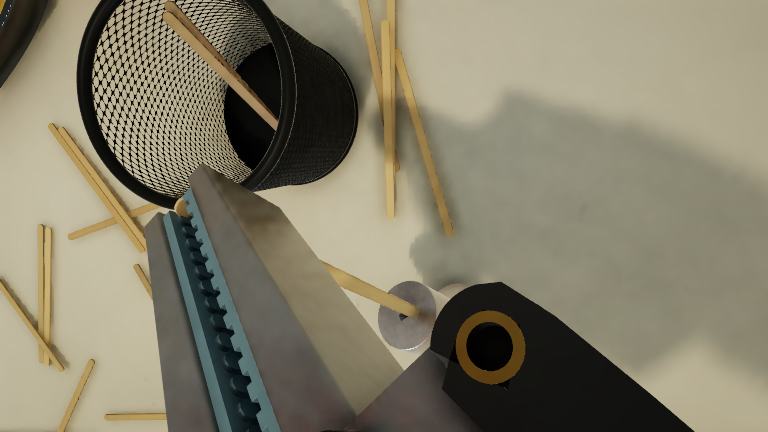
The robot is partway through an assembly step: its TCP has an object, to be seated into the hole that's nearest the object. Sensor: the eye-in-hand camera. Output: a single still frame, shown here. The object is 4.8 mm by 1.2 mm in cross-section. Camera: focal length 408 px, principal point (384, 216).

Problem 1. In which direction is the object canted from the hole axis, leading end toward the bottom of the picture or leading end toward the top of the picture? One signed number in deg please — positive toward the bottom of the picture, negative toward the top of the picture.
0.8
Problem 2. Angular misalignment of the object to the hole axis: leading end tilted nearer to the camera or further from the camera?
further
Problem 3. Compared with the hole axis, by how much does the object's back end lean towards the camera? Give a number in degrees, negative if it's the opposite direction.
2.3
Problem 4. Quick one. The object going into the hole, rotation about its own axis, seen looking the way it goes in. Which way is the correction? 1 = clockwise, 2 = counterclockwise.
1
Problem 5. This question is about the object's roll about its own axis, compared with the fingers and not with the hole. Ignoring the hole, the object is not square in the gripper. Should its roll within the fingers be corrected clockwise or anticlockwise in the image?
Clockwise
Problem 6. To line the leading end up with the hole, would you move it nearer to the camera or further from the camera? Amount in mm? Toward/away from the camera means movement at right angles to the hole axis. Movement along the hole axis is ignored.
further, 5.8 mm
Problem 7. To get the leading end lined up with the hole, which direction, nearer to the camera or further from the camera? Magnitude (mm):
further, 5.8 mm
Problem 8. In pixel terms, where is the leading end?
(417, 313)
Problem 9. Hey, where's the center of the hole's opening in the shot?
(405, 314)
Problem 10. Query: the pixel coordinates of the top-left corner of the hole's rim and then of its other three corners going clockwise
(398, 315), (410, 306), (413, 312), (401, 321)
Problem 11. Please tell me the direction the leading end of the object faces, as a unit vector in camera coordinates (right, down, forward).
[0.52, 0.39, 0.76]
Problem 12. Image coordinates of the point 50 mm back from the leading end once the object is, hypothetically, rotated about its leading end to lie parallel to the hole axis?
(341, 281)
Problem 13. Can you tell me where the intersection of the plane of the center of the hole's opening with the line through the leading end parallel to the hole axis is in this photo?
(418, 314)
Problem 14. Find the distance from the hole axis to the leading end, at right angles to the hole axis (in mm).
6.1 mm
